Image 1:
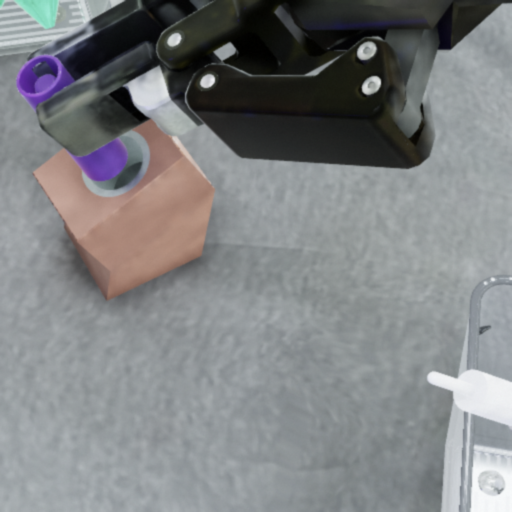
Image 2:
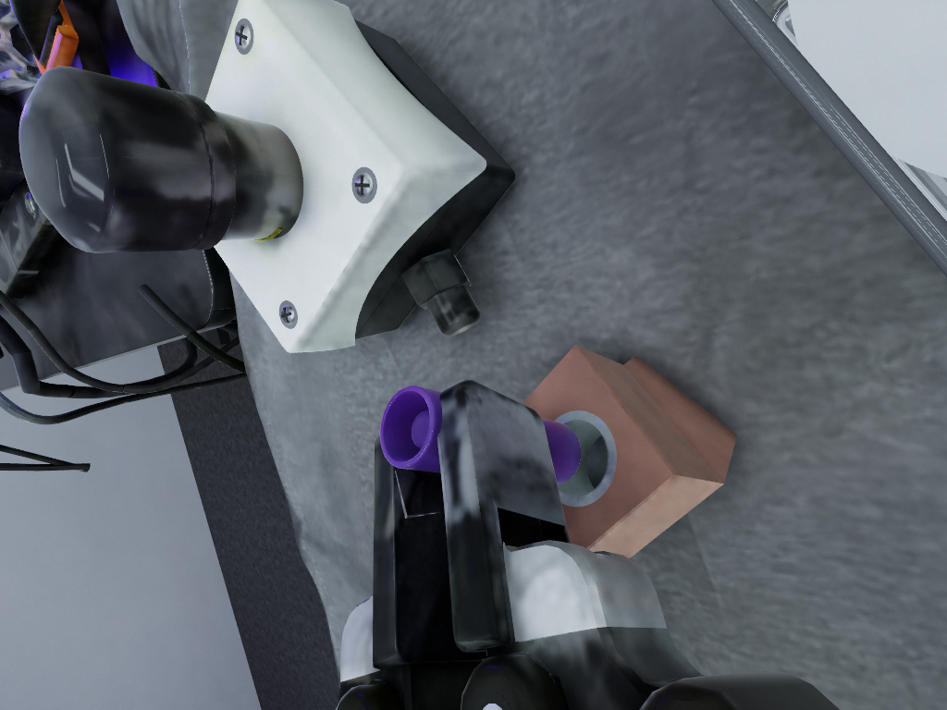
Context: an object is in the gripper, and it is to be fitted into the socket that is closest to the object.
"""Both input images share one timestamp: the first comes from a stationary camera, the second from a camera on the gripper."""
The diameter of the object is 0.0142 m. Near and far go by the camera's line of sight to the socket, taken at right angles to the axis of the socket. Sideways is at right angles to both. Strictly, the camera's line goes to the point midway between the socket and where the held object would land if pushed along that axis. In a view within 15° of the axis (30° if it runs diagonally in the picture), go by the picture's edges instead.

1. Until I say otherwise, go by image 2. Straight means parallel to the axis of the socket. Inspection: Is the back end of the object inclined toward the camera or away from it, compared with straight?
The back end is inclined 5° toward the camera.
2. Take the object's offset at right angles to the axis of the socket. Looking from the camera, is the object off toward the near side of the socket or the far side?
Far side
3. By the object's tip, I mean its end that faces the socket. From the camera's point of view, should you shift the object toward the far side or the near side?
The near side
